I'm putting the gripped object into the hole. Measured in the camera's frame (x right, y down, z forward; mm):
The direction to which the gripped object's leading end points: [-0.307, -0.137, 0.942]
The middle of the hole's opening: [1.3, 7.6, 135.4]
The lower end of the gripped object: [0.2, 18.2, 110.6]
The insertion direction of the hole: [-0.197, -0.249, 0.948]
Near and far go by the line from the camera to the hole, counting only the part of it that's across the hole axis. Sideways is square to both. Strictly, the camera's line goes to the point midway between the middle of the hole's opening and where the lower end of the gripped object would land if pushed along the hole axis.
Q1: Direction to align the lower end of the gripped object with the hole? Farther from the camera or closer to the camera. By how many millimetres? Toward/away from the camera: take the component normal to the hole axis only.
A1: closer, 0.5 mm
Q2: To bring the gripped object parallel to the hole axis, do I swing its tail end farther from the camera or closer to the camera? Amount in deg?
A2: farther, 2 degrees
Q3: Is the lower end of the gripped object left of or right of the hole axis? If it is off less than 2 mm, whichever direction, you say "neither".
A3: left
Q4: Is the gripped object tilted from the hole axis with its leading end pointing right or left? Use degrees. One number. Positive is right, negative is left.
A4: -9
